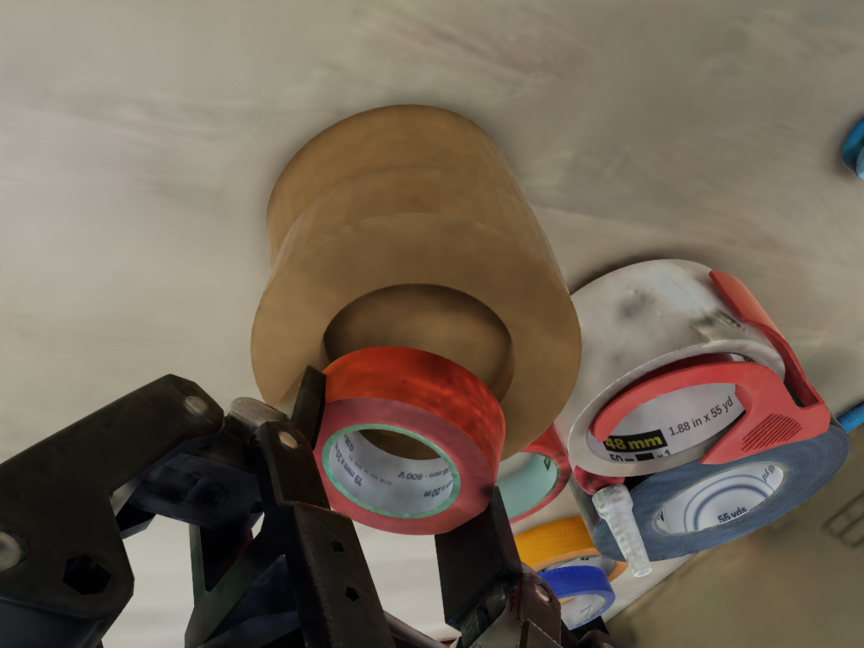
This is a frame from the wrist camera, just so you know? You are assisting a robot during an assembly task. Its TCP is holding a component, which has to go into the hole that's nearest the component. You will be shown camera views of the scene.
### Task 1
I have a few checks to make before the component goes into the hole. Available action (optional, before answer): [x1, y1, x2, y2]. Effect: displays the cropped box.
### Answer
[240, 300, 570, 630]
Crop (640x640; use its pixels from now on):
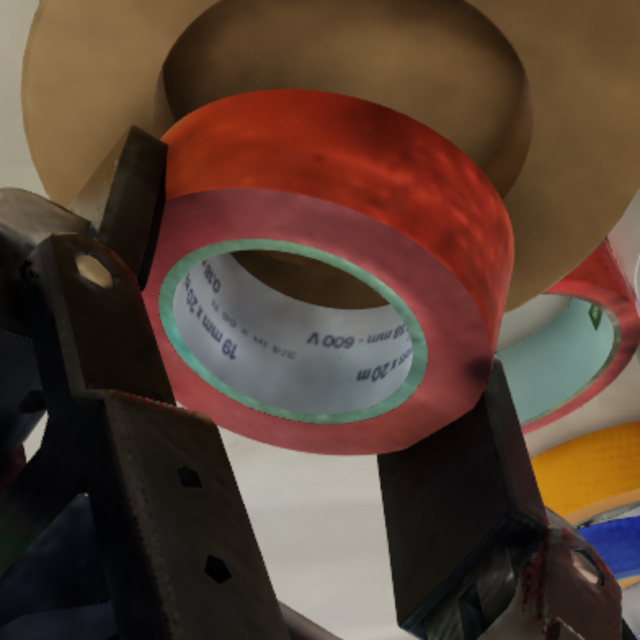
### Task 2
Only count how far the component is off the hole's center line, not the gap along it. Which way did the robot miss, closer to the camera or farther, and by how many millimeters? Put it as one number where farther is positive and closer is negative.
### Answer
+11.3 mm
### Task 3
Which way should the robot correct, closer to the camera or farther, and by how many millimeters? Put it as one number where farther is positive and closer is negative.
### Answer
-11.3 mm
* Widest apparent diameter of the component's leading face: 379 px
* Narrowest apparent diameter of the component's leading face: 255 px
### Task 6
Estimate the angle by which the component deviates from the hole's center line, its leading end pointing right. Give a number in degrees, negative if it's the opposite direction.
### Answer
12
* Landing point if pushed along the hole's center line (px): [326, 190]
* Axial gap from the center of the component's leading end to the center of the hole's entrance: 8.6 mm
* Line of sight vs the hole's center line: 37°
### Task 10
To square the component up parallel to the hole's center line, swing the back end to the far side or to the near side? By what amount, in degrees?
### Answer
Near side, 5°
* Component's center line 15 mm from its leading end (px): [301, 311]
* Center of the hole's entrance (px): [343, 128]
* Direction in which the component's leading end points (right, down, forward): [0.18, -0.60, 0.78]
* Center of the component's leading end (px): [325, 229]
